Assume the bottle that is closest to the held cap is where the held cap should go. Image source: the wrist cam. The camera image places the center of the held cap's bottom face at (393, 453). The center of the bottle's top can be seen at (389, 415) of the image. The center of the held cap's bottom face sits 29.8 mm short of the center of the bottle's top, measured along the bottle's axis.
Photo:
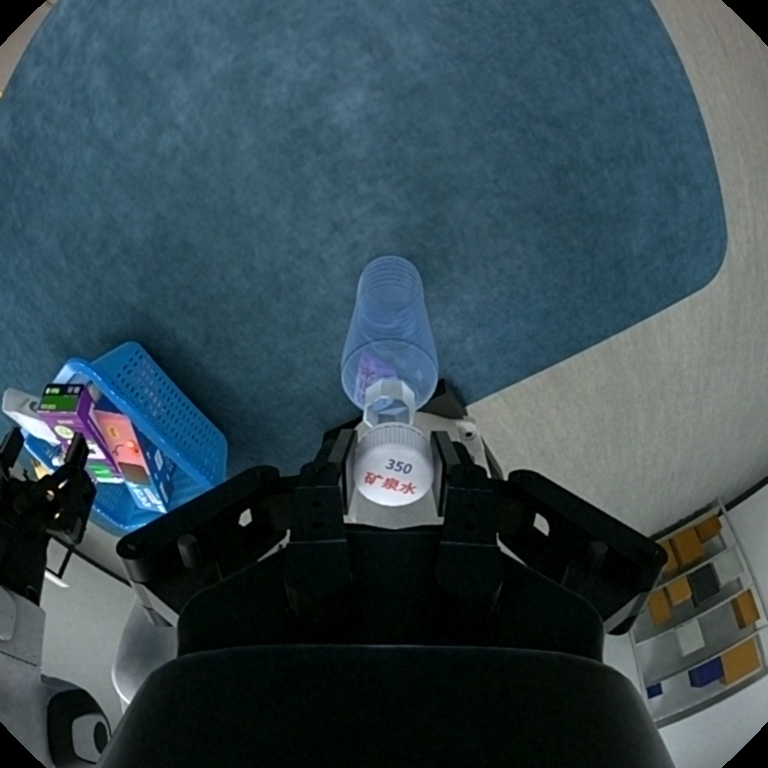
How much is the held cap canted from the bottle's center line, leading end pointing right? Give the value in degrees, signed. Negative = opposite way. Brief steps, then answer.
Leading end at (393, 453)
10 mm back along its center line: (393, 467)
If it were straight, that would be at (393, 471)
The difference has a component of 0.1 px left
At about 2.41 px/mm, that's 0.1 / 2.41 = 0.0 mm
Its rear end leans asin(0.0 / 10) = 0° that way
Answer: 0
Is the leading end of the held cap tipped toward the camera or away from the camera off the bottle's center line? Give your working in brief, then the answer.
Leading end at (393, 453)
10 mm back along its center line: (393, 467)
If it were straight, that would be at (393, 471)
The difference has a component of 3.5 px toward the camera
At about 1.45 px/mm, that's 3.5 / 1.45 = 2.4 mm
Its rear end leans asin(2.4 / 10) = 14° that way, so its leading end points away from the camera
Answer: away
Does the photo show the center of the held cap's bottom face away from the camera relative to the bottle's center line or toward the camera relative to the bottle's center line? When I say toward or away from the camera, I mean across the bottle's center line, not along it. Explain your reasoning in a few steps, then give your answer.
Leading end at (393, 453), bottle at (389, 415)
Gap along the axis ≈ 29.8 mm
Pushed straight on, it lands at (393, 408)
Its miss has a component of 7.6 px toward the camera
Scale that way ≈ 1.45 px/mm
Offset = 7.6 / 1.45 = 5.2 mm
Answer: toward
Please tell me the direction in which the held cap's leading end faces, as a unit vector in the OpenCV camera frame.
[0.03, -0.42, 0.91]
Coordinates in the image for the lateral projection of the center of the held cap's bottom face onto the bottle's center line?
(388, 461)
